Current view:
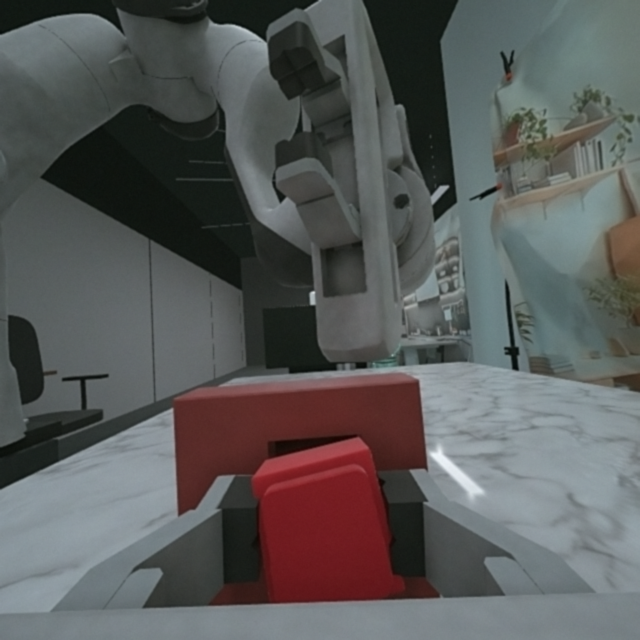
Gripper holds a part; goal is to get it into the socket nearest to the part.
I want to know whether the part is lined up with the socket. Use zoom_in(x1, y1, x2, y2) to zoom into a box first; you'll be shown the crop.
zoom_in(150, 380, 410, 640)
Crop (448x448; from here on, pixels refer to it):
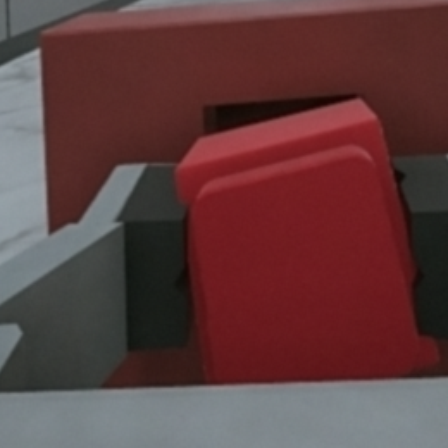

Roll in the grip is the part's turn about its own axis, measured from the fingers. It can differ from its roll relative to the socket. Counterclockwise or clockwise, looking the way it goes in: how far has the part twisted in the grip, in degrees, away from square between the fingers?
counterclockwise, 11.1 degrees

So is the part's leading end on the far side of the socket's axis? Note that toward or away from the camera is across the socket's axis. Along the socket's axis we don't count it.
Yes

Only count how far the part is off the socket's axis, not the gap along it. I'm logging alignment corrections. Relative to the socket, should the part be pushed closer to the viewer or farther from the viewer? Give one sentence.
It should be pushed closer to the viewer.

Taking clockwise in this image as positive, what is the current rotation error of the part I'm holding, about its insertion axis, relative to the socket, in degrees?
-8.4°

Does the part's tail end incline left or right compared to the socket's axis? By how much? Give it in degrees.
Right, 0.3 degrees

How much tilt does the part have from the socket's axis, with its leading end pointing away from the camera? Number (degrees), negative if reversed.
11.0

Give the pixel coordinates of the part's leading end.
(299, 209)

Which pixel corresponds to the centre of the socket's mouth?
(289, 183)

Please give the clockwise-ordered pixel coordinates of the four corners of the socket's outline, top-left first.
(202, 105), (364, 92), (378, 262), (213, 276)

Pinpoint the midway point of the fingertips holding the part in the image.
(297, 195)

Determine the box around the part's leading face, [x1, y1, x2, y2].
[198, 97, 407, 335]

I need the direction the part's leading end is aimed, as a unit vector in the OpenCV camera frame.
[-0.01, 0.25, 0.97]

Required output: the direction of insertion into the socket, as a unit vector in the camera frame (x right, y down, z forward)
[0.00, 0.06, 1.00]

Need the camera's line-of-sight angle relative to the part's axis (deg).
19.1 degrees

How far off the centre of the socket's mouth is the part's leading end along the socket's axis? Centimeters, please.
0.7 cm

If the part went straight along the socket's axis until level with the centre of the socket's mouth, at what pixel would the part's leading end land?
(298, 188)
